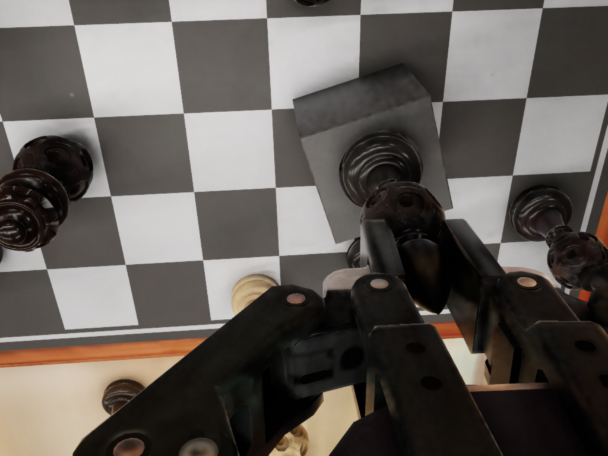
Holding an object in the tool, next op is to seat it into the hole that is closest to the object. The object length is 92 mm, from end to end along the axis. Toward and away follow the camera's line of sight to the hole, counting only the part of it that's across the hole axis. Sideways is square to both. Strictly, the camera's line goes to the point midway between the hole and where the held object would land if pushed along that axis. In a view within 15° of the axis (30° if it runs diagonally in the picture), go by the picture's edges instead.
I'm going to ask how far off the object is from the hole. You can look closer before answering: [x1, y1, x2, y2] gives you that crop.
[260, 60, 570, 370]
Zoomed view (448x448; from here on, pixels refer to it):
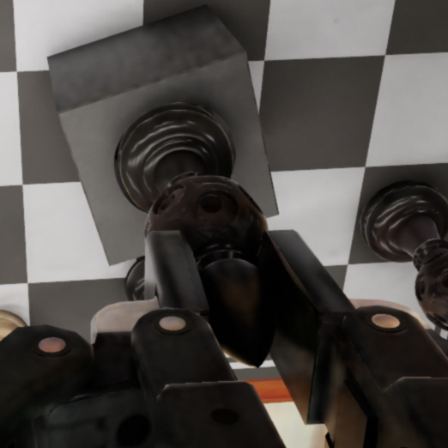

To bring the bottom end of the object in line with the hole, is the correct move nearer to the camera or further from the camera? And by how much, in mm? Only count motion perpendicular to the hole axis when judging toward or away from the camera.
5 mm further

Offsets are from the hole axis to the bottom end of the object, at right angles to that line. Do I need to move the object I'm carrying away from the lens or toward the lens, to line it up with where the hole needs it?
I need to move it away from the lens.

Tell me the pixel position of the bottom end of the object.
[170, 153]

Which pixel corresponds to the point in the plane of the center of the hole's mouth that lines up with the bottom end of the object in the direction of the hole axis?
[167, 145]

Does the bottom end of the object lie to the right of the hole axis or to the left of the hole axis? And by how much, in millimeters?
0 mm

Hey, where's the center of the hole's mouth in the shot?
[175, 161]

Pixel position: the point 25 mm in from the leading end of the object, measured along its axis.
[186, 195]

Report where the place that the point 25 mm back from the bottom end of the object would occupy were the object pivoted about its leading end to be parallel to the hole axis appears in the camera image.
[189, 196]

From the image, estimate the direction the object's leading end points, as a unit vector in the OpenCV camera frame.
[-0.04, -0.50, 0.87]

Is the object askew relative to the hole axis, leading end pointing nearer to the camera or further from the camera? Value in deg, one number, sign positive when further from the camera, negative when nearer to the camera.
+1
